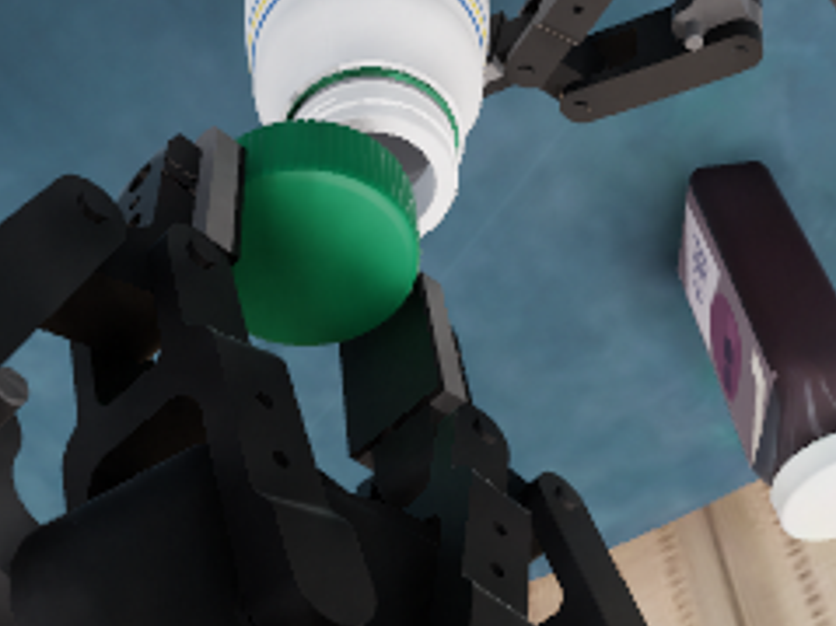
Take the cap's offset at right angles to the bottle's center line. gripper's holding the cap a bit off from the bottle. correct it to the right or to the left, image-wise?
to the right
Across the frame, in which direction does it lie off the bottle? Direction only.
left
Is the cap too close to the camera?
Yes.
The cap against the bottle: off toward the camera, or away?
toward the camera
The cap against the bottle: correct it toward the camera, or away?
away
